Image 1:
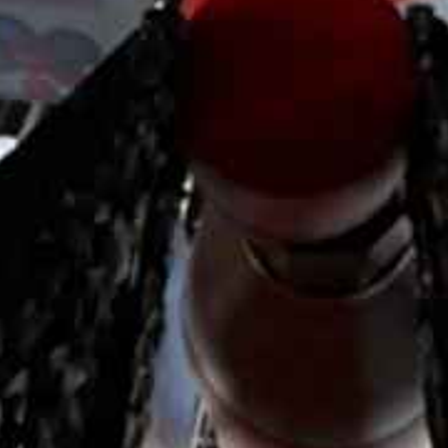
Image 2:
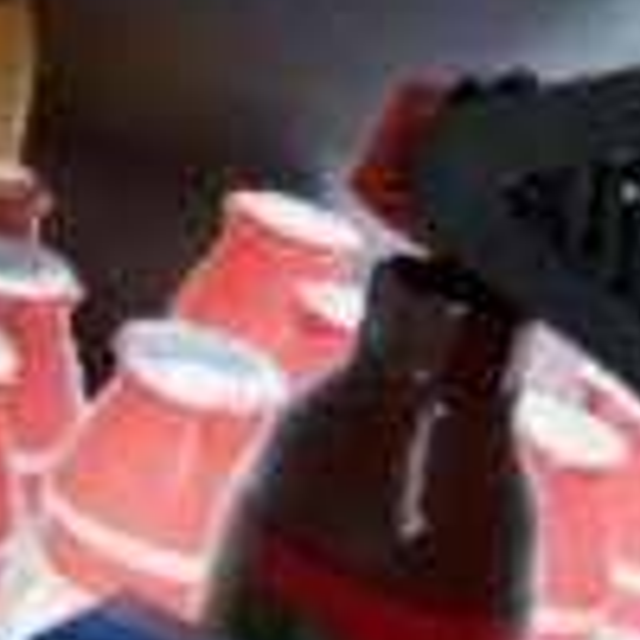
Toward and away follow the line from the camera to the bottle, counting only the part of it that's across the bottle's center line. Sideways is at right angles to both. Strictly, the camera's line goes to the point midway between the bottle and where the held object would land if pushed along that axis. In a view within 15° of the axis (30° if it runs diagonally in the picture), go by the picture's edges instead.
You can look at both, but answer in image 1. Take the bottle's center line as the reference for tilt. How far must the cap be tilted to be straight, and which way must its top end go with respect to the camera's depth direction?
10 degrees, top end away from the camera
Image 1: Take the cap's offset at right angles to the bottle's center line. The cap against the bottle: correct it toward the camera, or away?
toward the camera
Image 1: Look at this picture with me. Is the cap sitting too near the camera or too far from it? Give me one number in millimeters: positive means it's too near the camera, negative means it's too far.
-2.8 mm
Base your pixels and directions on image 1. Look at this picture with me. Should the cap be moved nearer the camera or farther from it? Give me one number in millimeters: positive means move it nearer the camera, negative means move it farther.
+2.8 mm
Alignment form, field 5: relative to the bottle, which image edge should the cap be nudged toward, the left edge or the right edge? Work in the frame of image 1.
Right edge
